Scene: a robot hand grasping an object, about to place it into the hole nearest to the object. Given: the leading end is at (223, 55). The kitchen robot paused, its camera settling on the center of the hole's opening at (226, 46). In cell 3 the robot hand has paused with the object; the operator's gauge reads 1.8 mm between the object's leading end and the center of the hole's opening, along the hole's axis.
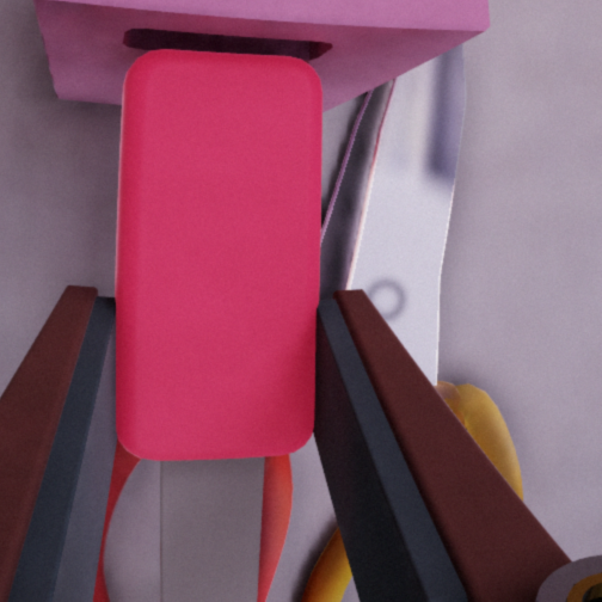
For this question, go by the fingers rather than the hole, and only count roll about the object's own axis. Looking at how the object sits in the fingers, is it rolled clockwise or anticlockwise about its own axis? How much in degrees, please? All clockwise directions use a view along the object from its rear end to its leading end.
9 deg clockwise
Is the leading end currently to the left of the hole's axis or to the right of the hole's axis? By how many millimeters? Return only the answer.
0 mm
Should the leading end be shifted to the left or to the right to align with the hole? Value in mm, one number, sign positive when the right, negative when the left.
0
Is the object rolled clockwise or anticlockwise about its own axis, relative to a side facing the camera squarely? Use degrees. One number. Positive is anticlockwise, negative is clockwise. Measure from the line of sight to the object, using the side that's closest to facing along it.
-11
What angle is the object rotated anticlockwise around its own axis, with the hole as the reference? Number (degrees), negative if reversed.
-1
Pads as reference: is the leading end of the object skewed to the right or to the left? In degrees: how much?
1 deg right
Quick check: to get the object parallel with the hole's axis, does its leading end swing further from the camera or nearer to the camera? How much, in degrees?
6 deg further
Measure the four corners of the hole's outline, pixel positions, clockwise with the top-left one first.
(126, 26), (339, 42), (312, 61), (121, 47)
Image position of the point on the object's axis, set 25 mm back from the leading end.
(218, 233)
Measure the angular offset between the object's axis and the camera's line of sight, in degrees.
84
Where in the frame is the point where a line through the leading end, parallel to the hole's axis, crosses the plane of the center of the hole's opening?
(224, 42)
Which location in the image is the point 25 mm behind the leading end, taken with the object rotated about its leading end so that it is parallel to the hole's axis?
(218, 234)
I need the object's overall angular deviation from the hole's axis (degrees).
6
